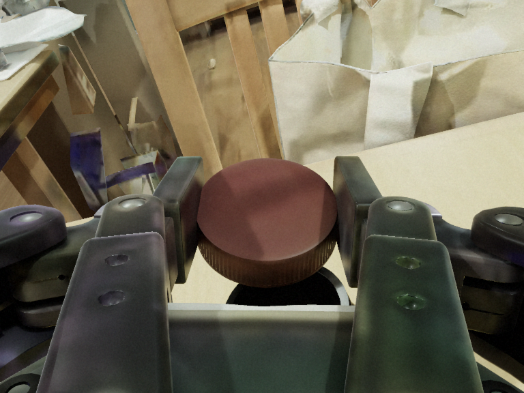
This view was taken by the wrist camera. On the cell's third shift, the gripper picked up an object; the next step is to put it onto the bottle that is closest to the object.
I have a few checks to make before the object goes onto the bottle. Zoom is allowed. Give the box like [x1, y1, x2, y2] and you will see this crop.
[60, 73, 380, 393]
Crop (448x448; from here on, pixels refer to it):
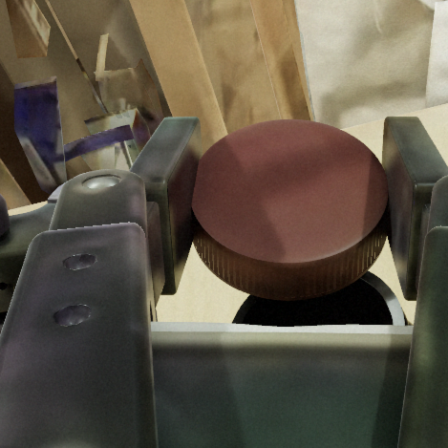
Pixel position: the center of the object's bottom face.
(288, 217)
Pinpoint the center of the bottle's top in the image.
(312, 329)
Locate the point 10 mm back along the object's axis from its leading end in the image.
(288, 185)
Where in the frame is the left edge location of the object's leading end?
(191, 237)
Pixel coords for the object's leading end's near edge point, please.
(314, 298)
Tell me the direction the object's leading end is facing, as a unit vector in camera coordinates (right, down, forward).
[0.01, 0.71, 0.71]
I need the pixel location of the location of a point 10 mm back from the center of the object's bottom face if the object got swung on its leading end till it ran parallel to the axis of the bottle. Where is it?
(277, 182)
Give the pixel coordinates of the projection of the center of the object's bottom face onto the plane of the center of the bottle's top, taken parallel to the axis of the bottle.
(298, 246)
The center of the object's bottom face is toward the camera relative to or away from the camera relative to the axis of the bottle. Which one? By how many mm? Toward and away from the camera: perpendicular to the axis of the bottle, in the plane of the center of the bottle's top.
away, 22.6 mm
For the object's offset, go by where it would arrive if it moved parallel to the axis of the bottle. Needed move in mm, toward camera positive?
22.6 mm
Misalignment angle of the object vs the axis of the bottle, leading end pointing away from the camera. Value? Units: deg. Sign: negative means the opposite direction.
8.6
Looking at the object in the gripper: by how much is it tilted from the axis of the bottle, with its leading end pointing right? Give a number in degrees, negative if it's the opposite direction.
-11.6
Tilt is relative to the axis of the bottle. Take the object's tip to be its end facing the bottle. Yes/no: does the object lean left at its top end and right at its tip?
no
